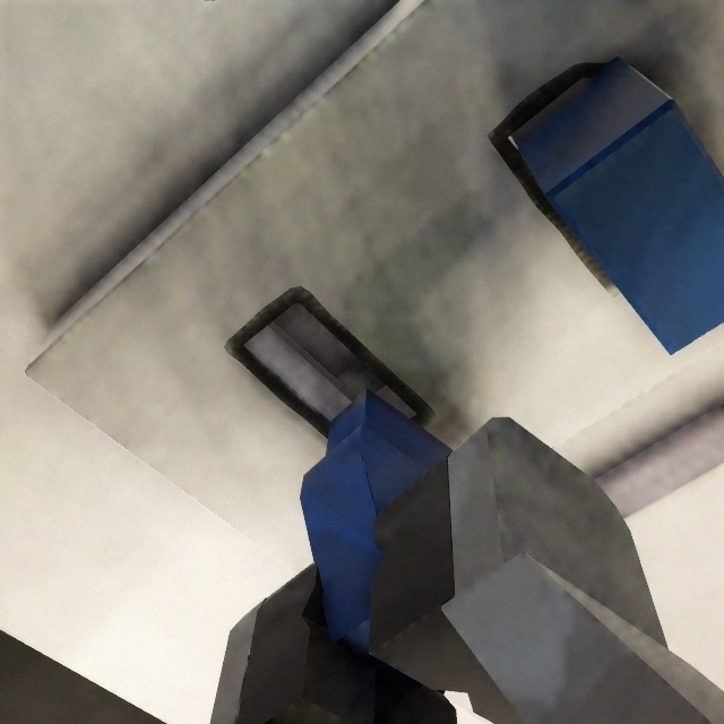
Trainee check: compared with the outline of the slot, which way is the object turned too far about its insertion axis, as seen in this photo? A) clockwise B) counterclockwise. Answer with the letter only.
B
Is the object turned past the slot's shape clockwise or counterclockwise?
counterclockwise
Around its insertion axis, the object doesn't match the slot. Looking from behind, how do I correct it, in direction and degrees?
Clockwise by 9°
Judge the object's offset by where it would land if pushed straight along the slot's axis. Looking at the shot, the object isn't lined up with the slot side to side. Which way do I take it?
Left
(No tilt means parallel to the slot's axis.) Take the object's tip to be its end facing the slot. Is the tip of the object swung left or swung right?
It's swung right.
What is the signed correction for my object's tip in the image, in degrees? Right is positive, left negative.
-5°
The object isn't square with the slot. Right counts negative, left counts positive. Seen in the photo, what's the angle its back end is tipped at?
5°
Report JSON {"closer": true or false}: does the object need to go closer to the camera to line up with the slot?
{"closer": true}
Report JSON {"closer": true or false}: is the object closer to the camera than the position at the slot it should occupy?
{"closer": false}
